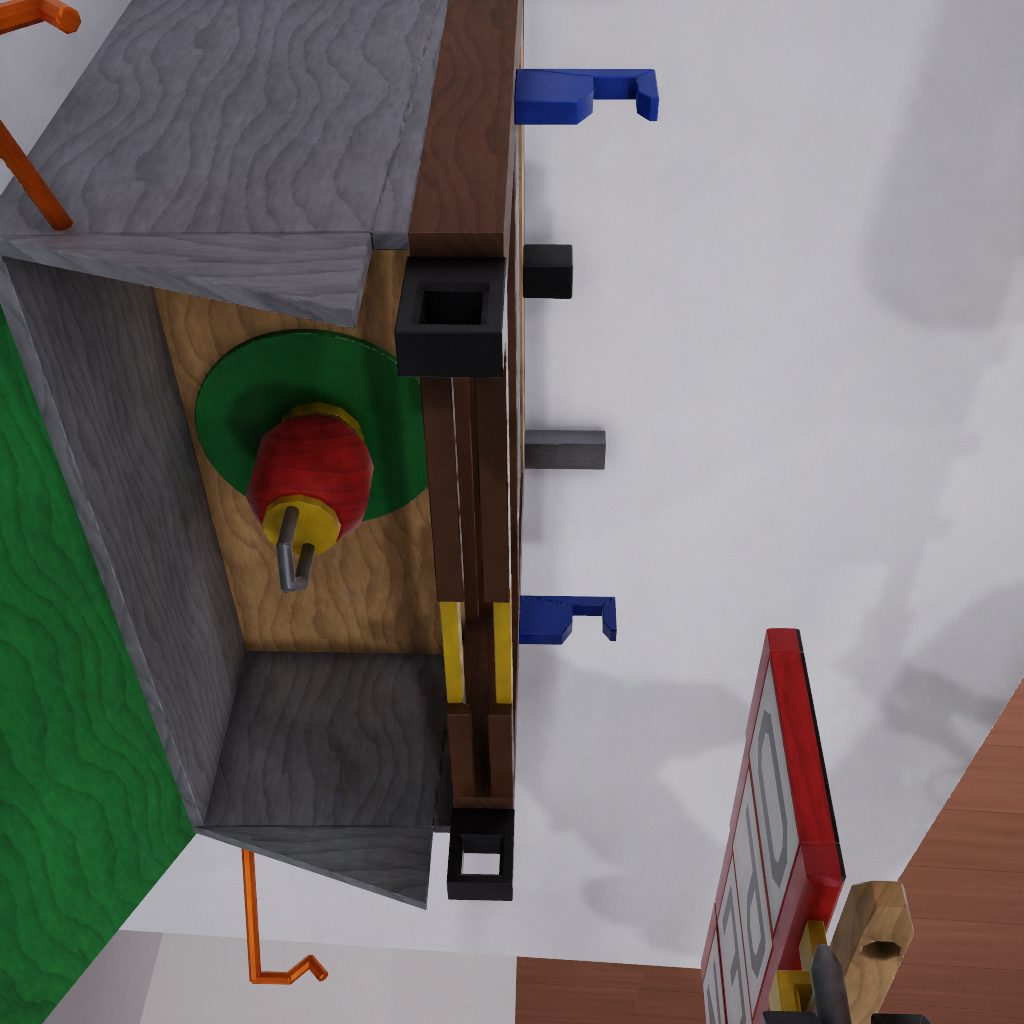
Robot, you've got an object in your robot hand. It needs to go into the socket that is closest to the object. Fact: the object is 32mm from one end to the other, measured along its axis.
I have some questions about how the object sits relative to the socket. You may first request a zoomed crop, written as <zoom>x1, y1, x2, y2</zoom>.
<zoom>650, 734, 940, 1024</zoom>
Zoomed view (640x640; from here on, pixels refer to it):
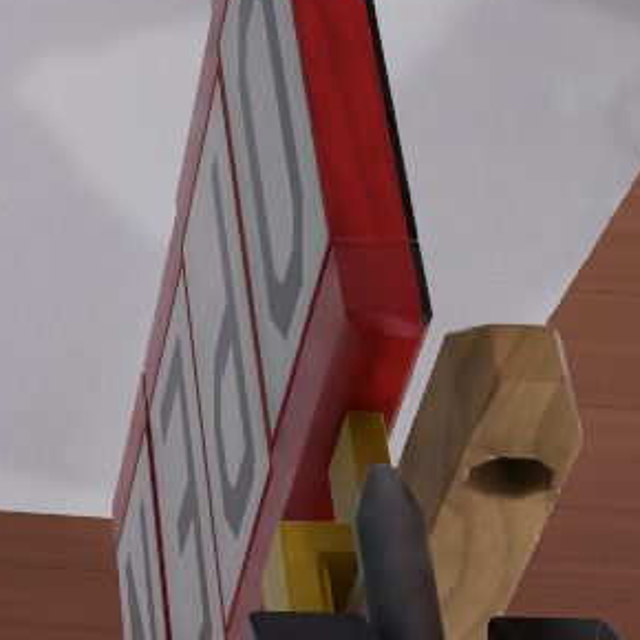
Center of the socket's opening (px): (508, 477)
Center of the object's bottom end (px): (380, 467)
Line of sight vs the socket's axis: 64.8 degrees
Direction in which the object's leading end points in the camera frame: [0.02, -0.74, 0.67]
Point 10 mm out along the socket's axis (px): (534, 606)
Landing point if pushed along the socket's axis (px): (377, 446)
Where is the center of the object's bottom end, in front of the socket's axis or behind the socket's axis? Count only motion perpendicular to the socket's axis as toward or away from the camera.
In front
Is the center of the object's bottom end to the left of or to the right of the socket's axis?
Left
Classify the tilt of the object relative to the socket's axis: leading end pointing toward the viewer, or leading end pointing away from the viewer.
Toward
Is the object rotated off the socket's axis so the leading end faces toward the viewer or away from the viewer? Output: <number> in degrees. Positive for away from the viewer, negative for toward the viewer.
-3.9
